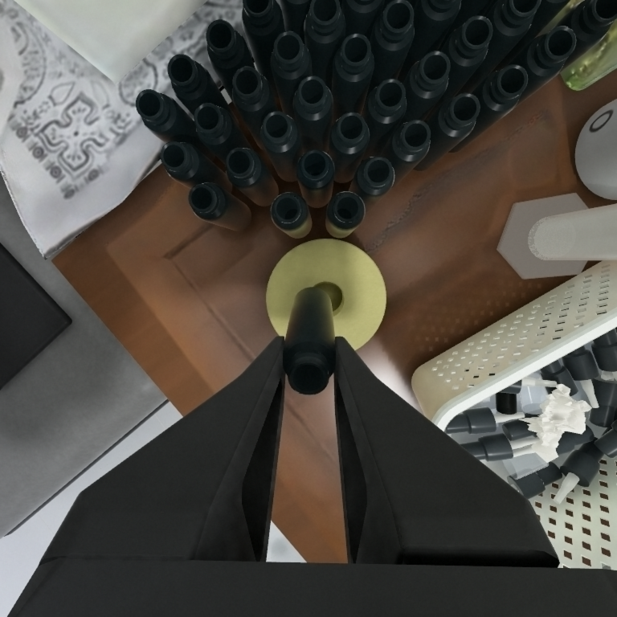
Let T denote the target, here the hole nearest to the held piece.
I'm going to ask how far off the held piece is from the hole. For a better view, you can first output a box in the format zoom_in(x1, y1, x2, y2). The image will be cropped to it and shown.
zoom_in(230, 240, 390, 400)
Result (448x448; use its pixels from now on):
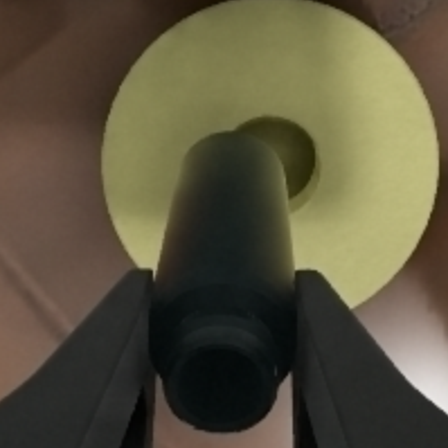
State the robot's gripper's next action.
Swing the held piece's rear end 13 degrees toward the top of the picture, pivoting on its leading end. Move the held piece 6.8 mm to the right and 1.2 mm toward the bottom of the picture. Then guide it straight in.
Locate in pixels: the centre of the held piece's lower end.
(231, 181)
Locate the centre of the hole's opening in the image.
(268, 167)
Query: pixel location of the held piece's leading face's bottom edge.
(231, 230)
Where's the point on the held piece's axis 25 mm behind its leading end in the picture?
(227, 240)
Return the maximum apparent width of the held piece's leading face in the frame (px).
109 px
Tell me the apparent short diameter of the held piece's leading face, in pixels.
101 px
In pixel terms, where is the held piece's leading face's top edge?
(231, 129)
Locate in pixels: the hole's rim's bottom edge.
(268, 218)
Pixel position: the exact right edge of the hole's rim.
(321, 167)
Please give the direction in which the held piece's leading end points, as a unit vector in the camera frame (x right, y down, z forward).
[0.03, -0.36, 0.93]
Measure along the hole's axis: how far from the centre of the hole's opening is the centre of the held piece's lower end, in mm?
Unclear when looking along the axis: about 15 to 35 mm. A look from the side would settle it.
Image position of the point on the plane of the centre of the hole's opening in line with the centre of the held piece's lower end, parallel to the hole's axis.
(235, 161)
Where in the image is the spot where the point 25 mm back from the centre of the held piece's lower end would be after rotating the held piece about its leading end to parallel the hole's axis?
(225, 204)
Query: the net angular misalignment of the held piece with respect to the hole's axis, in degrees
13 degrees
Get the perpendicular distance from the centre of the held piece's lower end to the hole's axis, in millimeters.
6.9 mm
